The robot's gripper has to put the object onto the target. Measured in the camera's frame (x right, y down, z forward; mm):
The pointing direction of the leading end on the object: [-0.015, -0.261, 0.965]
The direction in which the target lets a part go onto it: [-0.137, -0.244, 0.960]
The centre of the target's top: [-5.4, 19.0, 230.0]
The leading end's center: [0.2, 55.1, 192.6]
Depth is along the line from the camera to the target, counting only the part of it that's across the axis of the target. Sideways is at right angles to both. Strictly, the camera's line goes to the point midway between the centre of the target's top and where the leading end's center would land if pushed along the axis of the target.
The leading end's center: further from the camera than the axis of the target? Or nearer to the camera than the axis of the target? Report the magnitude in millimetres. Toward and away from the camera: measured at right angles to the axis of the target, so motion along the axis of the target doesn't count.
24.8 mm further
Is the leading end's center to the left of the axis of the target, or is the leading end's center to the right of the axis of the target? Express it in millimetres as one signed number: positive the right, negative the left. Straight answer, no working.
-7.5
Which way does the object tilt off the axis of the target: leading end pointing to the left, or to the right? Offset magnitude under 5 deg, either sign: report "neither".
Right
